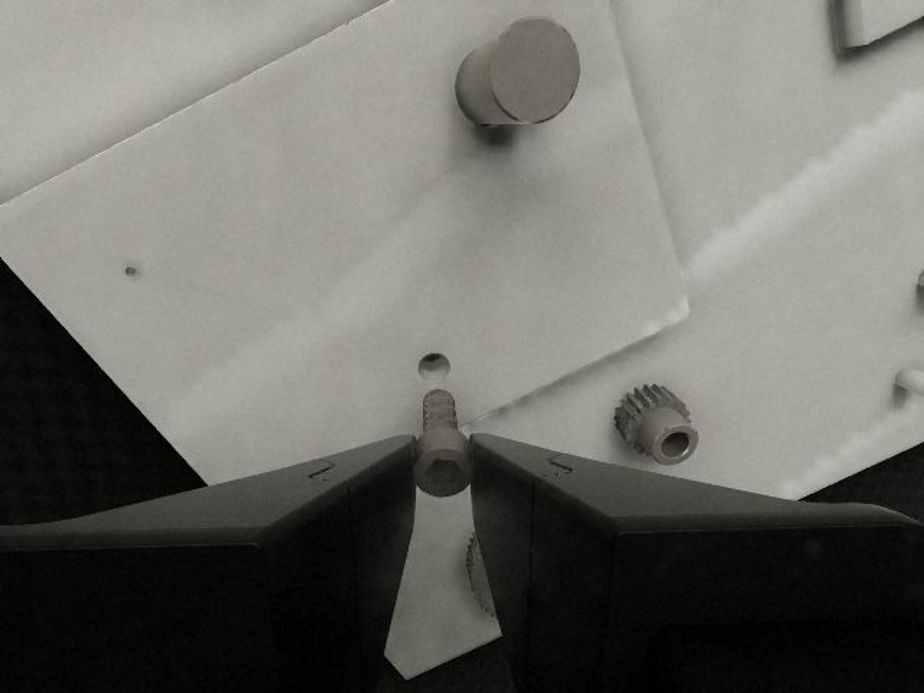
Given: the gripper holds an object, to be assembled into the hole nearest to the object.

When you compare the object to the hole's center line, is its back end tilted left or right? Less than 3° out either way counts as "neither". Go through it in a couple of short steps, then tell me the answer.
Leading end at (438, 402)
20 mm back along its center line: (441, 449)
If it were straight, that would be at (448, 447)
The difference has a component of 6.9 px left
At about 4.54 px/mm, that's 6.9 / 4.54 = 1.5 mm
Its back end leans asin(1.5 / 20) = 4° that way, so its leading end points right
Answer: left

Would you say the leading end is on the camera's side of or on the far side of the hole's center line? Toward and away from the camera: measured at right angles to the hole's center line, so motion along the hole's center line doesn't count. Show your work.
Leading end at (438, 402), hole at (434, 368)
Gap along the axis ≈ 16.6 mm
Pushed straight in, it lands at (432, 373)
Its miss has a component of 5.1 px away from the camera
Scale that way ≈ 3.12 px/mm
Offset = 5.1 / 3.12 = 1.6 mm
Answer: far side

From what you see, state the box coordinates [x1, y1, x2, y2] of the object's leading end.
[422, 388, 454, 416]

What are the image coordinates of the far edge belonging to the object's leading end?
(441, 416)

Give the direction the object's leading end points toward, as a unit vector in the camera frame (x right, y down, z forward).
[-0.08, -0.41, 0.91]
